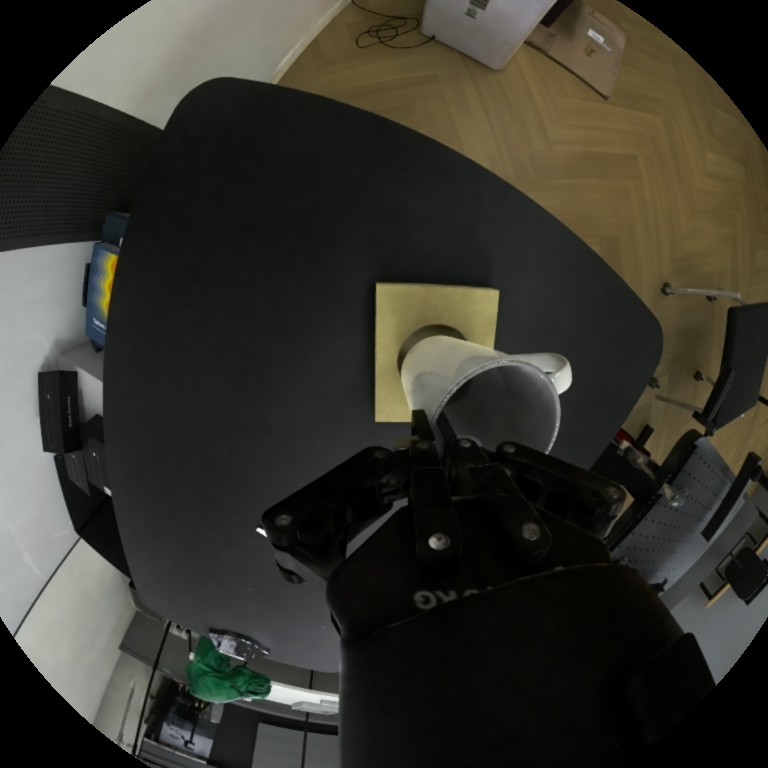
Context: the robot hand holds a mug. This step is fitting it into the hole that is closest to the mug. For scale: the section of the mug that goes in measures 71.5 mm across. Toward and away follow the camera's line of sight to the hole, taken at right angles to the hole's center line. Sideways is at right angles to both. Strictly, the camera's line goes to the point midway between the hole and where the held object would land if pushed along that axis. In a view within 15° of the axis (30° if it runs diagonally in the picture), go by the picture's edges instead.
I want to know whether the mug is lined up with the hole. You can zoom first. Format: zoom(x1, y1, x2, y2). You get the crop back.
zoom(290, 260, 510, 480)
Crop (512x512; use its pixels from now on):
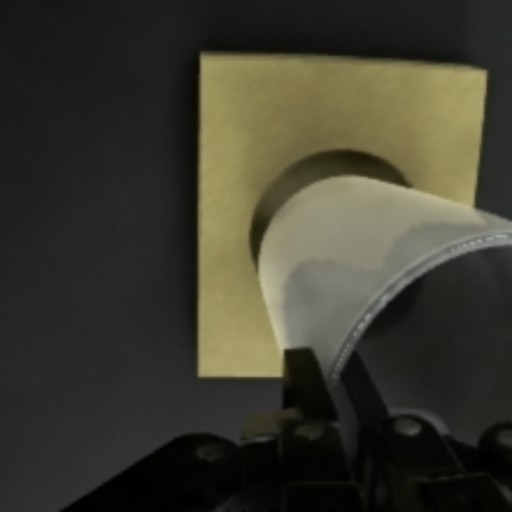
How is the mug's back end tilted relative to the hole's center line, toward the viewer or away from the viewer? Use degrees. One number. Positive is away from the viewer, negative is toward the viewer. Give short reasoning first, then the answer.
Leading end at (343, 261)
50 mm back along its center line: (384, 302)
If it were straight, that would be at (370, 313)
The difference has a component of 3.0 px toward the viewer
At about 2.69 px/mm, that's 3.0 / 2.69 = 1.1 mm
Its back end leans asin(1.1 / 50) = 1° that way, so its leading end points away from the viewer
Answer: -1
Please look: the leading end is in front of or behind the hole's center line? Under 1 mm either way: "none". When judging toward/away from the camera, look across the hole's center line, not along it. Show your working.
Leading end at (343, 261), hole at (340, 238)
Gap along the axis ≈ 9.6 mm
Pushed straight in, it lands at (339, 252)
Its miss has a component of 12.5 px away from the viewer
Scale that way ≈ 2.3 px/mm
Offset = 12.5 / 2.3 = 5.4 mm
Answer: Behind
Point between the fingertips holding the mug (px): (315, 390)
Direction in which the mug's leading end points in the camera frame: [-0.11, -0.31, 0.95]
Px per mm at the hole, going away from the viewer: 2.3
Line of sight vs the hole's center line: 21°
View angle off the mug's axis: 22°
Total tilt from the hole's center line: 7°
